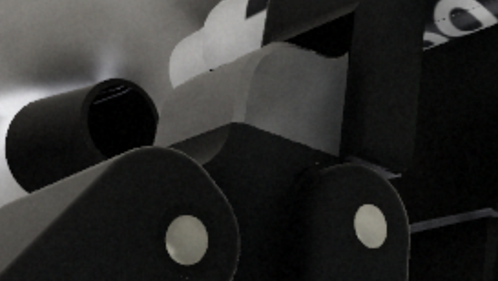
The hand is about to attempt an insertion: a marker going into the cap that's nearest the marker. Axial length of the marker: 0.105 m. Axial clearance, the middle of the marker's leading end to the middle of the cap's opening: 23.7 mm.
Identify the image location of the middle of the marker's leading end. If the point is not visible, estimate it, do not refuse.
x=202, y=73

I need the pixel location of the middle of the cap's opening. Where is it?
x=122, y=123

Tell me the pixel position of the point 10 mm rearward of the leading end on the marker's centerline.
x=240, y=56

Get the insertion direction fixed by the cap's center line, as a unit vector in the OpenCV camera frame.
[-0.70, 0.30, 0.65]

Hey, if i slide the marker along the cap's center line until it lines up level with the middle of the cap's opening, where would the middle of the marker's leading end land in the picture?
x=116, y=106

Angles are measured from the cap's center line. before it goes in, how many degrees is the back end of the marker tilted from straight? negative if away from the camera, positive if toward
+3°

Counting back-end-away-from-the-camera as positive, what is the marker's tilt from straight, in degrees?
-3 degrees

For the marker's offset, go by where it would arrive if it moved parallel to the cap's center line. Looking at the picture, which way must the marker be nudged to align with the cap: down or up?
Down
